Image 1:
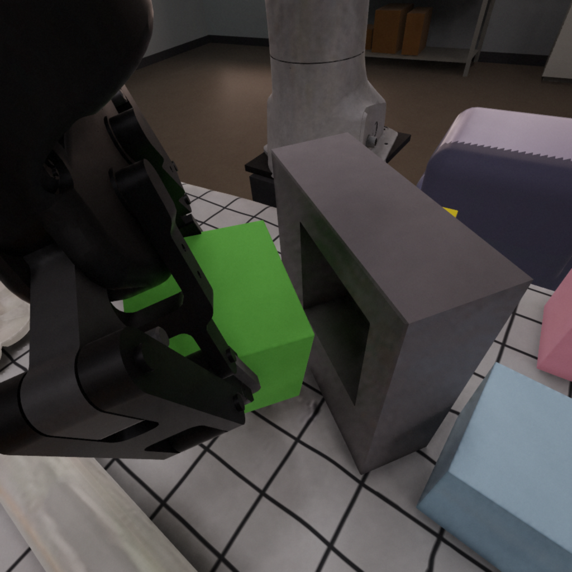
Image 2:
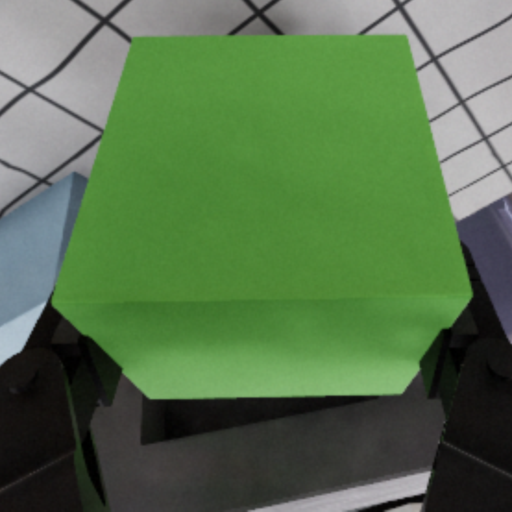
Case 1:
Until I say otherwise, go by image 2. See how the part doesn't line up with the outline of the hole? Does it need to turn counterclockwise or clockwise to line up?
counterclockwise
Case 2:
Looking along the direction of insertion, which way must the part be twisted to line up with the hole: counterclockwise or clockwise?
counterclockwise
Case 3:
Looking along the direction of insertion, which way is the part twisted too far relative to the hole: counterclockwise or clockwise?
clockwise
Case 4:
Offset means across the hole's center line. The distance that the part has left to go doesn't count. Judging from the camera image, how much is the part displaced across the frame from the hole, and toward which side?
10.3 mm toward the right
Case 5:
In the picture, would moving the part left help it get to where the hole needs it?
Yes
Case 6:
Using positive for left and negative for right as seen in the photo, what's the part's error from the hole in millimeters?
-10.3 mm
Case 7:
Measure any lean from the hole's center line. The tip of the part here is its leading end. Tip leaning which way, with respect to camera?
Away from the camera.
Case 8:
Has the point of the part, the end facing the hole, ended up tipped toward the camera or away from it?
Away from it
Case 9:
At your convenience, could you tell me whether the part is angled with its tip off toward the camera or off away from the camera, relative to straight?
Away
